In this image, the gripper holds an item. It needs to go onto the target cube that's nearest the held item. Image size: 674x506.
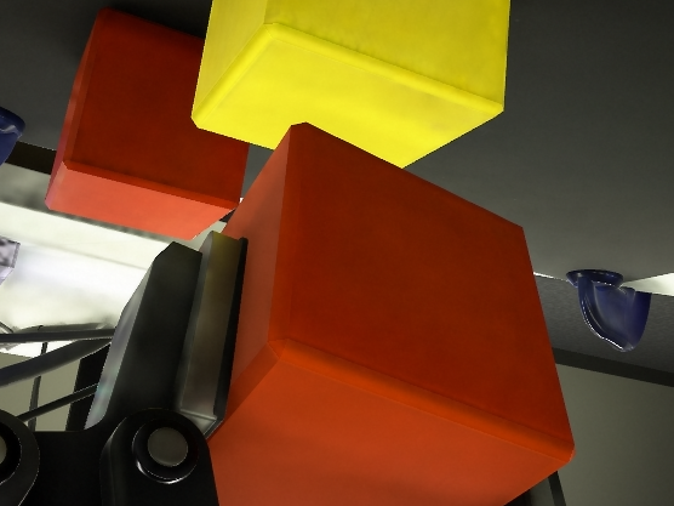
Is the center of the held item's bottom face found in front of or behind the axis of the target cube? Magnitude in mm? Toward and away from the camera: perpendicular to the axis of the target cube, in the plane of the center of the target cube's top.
2.0 mm behind
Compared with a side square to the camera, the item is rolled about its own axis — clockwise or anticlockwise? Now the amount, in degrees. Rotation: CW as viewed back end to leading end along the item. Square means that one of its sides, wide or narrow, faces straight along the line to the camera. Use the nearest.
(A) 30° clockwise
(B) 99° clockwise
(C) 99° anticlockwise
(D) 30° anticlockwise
A
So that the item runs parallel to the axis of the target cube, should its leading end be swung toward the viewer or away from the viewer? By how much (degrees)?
31° toward
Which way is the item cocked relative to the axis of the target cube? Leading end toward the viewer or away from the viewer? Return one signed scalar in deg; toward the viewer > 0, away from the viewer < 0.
-31
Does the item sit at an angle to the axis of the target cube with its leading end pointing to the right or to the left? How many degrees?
4° left
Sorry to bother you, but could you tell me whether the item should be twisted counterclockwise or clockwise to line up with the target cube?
Counterclockwise
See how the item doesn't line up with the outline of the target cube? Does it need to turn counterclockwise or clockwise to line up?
counterclockwise
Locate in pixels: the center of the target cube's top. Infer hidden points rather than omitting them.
x=336, y=122
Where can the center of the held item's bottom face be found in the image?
x=349, y=255
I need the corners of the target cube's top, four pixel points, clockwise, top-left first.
x=268, y=32, x=505, y=117, x=382, y=182, x=190, y=127
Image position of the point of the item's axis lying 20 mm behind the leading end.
x=348, y=335
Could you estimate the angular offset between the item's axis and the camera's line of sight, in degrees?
45
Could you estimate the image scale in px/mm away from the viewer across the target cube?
2.0
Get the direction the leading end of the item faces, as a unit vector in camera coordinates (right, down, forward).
[0.00, -0.68, 0.73]
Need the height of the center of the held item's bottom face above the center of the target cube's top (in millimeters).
27.1
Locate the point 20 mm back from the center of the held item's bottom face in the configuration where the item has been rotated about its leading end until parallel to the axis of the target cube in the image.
x=337, y=357
